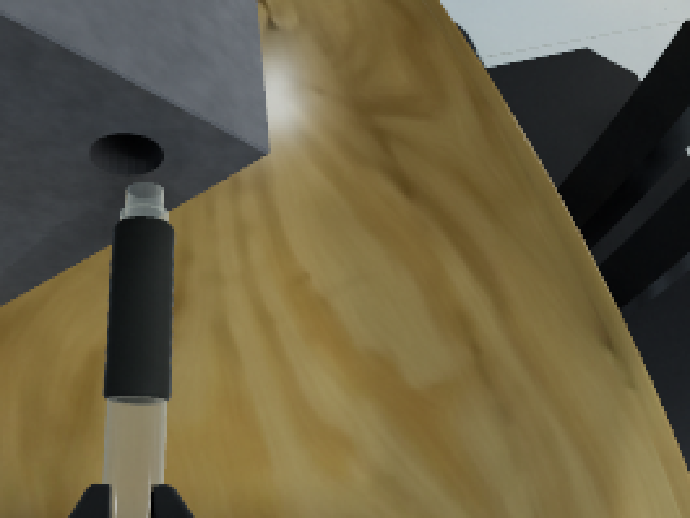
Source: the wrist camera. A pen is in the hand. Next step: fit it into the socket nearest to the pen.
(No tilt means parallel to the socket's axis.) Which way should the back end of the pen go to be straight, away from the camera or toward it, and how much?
Toward the camera, 7 degrees.
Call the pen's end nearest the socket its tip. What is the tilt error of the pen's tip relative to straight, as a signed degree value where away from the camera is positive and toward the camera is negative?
-7°
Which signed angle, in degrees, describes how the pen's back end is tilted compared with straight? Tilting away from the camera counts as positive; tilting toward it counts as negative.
+7°
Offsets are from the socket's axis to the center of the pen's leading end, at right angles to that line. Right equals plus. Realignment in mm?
-3.5 mm
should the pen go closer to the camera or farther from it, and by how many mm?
closer to the camera, 8.3 mm
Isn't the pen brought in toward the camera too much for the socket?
No
